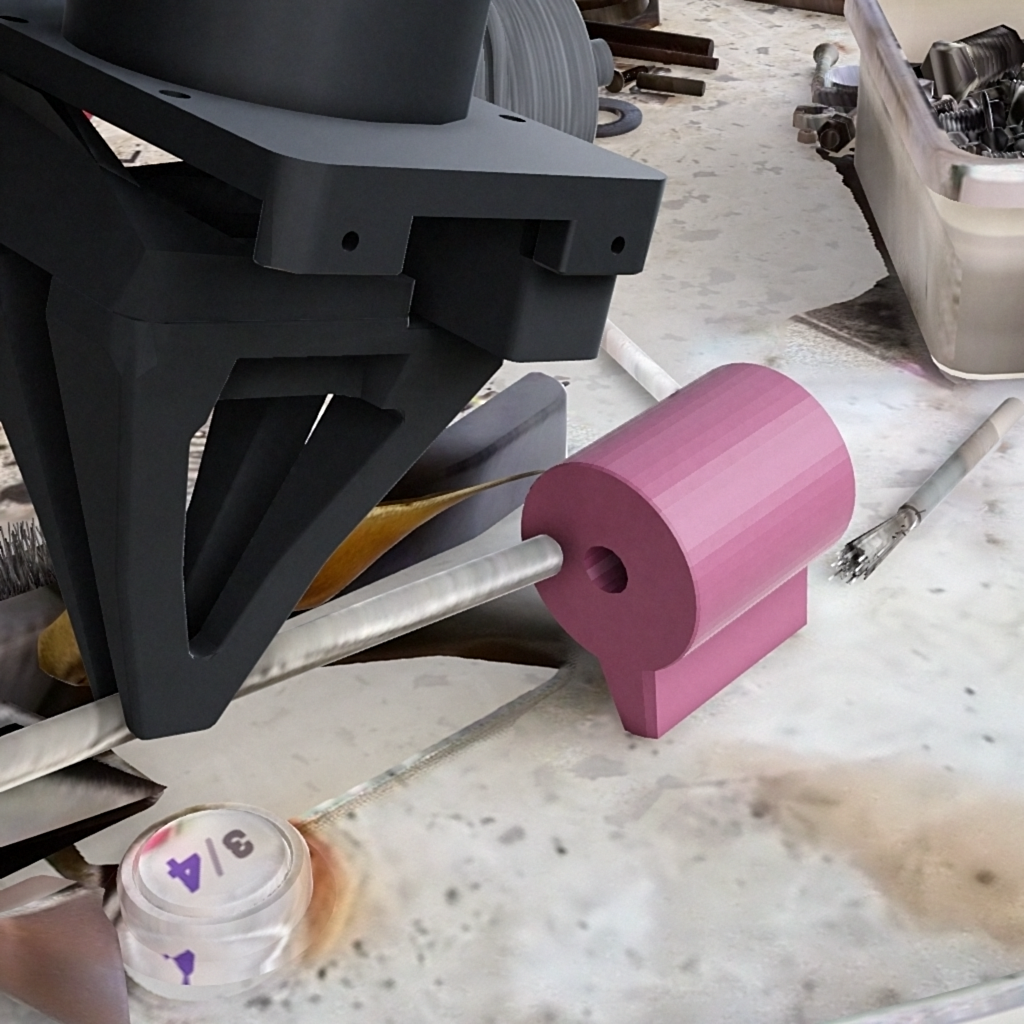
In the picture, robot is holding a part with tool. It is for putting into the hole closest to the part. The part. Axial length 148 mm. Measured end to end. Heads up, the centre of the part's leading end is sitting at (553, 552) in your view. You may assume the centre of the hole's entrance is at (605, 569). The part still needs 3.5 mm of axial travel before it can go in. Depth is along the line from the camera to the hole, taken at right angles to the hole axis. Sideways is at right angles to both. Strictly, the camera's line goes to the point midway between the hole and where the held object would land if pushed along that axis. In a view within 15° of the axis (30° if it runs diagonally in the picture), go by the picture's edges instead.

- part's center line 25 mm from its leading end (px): (442, 593)
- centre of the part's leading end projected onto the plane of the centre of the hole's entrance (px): (566, 544)
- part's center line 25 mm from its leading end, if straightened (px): (457, 614)

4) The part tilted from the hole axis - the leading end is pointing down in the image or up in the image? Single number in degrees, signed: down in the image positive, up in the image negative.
10.5

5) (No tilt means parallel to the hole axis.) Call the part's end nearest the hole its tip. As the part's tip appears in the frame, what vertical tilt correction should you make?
Tip tilted up

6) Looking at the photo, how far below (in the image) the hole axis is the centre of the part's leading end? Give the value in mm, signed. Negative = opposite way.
-7.7

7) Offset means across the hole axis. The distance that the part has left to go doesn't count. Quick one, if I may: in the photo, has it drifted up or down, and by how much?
Up, 7.7 mm

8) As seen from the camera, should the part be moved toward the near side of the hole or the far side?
near

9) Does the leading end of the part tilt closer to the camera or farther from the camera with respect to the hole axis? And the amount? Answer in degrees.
2.4° closer

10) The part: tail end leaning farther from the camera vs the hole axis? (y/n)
yes
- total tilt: 10.7°
